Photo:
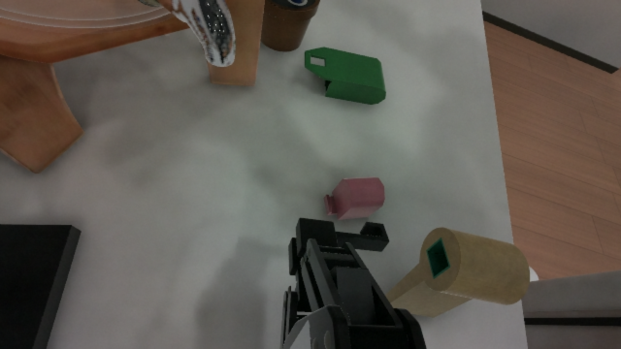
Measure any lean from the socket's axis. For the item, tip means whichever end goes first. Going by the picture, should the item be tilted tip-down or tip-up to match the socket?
tip-down
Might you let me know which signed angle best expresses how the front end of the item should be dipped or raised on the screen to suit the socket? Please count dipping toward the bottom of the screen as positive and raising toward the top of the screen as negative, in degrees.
+6°
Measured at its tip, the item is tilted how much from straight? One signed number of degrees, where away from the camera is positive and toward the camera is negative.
+4°
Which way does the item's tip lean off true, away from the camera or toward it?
Away
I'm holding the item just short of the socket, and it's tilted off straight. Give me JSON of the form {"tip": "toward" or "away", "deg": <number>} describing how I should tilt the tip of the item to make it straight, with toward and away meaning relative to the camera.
{"tip": "toward", "deg": 4}
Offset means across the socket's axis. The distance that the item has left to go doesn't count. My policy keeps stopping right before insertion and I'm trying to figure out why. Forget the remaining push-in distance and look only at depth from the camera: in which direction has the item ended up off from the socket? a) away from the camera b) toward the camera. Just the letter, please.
b
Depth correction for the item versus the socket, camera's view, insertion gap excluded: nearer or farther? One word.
farther
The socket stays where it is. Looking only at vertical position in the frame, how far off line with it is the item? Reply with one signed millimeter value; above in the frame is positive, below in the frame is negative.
+4.6 mm
